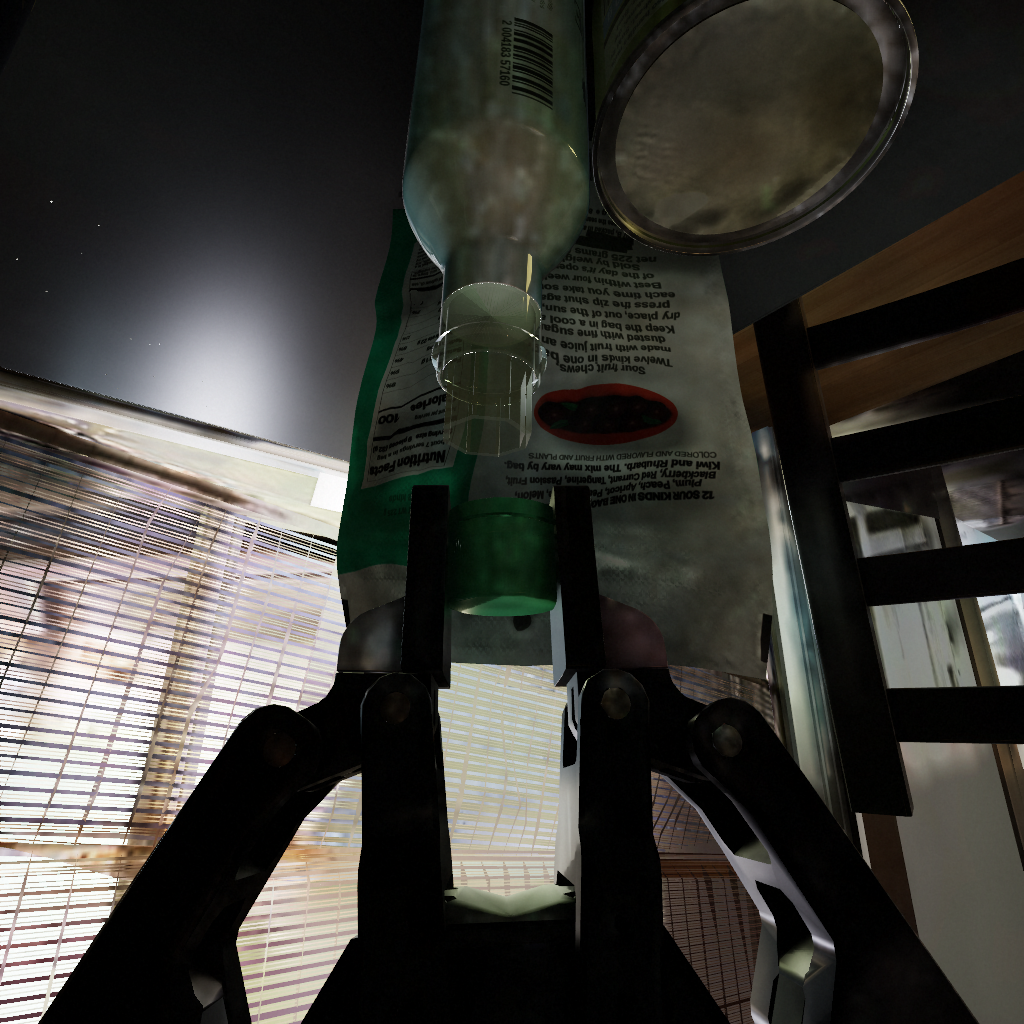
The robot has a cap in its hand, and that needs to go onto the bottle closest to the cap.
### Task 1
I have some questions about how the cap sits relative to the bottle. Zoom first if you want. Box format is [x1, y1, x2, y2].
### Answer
[370, 380, 640, 650]
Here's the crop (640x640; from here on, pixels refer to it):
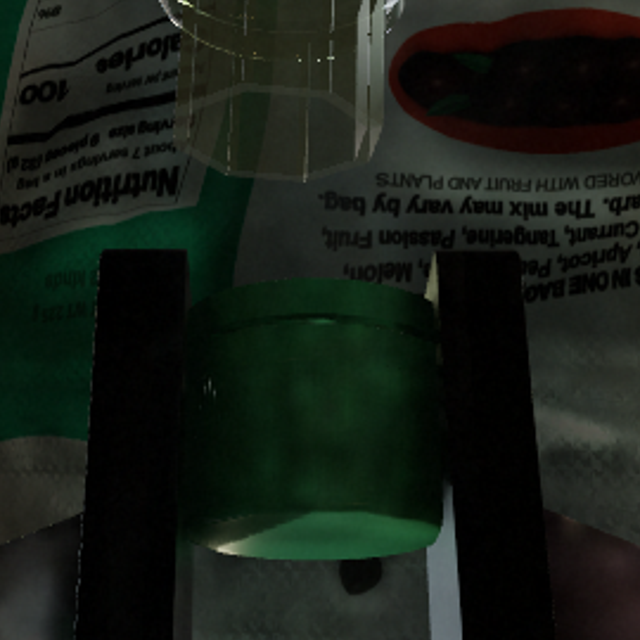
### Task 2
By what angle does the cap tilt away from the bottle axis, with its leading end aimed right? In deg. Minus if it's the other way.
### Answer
-2
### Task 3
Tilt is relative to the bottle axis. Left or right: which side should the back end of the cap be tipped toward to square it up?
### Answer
Left
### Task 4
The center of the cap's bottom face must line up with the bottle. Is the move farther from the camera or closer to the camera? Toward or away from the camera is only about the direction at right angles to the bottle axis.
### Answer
closer
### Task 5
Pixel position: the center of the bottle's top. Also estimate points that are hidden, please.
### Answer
[275, 136]
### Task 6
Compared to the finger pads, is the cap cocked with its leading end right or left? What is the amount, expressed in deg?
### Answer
right, 1°
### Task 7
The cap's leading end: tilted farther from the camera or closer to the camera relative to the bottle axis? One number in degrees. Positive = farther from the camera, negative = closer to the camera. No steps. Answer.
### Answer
0
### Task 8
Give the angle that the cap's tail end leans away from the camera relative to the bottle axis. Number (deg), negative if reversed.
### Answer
0
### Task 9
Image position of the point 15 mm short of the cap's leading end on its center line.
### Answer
[315, 484]
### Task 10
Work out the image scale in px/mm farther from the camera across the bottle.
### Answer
4.9
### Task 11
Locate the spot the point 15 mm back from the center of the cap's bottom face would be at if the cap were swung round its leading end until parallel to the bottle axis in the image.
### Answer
[310, 484]
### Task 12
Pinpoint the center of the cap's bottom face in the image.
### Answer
[315, 325]
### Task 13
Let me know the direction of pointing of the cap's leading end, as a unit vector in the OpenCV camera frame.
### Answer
[0.00, -0.94, 0.35]
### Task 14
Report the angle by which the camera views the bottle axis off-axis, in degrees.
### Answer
63°
